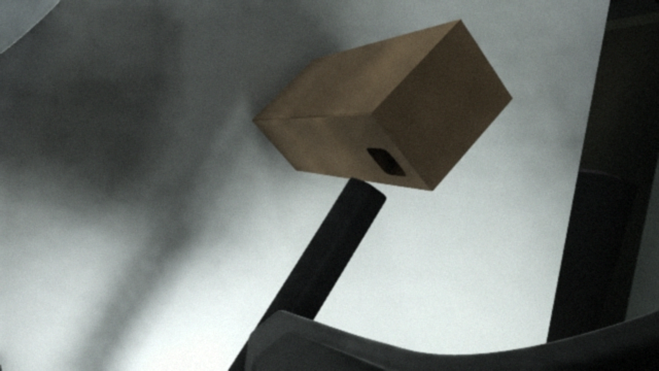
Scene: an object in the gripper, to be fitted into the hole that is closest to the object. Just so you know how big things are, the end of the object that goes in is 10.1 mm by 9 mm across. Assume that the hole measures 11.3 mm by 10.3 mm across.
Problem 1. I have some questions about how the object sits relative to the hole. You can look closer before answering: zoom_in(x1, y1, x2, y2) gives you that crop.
zoom_in(290, 140, 470, 320)
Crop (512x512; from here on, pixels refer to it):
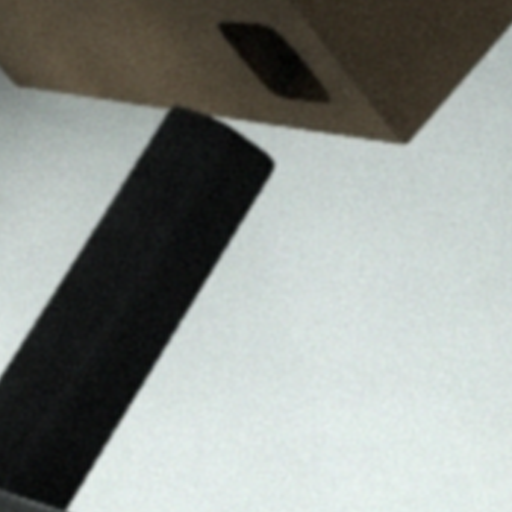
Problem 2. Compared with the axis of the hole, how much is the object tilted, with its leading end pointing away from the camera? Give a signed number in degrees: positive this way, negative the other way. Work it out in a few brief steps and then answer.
If it were straight, the object would be seen about 72° from end-on
It's seen about 83° from end-on
Its tail end leans 83 - 72 = 11° farther from the camera, so its leading end points closer to the camera
So: -11
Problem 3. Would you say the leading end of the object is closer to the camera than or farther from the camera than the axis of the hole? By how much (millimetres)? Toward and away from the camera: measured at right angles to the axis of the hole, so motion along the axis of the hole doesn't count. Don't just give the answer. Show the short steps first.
Leading end at (226, 131), hole at (273, 62)
Gap along the axis ≈ 6.4 mm
Pushed straight in, it lands at (269, 84)
Its miss has a component of 18.8 px farther from the camera
Scale that way ≈ 3.64 px/mm
Offset = 18.8 / 3.64 = 5.2 mm
So: Farther, 5.2 mm
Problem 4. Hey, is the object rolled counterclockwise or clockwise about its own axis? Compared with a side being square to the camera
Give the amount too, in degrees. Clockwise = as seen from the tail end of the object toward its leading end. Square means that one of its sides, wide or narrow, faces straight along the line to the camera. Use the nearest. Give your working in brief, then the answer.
Across its leading end, its midline runs from (194, 107) to (258, 154)
Square to the camera, that would run from (186, 106) to (266, 156)
So it's rolled about 33° clockwise
So: Clockwise, 33 deg
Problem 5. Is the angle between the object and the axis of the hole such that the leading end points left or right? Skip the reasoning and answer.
Left
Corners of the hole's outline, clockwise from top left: (210, 20), (273, 23), (338, 105), (273, 97)
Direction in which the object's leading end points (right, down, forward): [0.53, -0.84, 0.09]
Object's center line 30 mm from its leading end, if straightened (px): (13, 365)
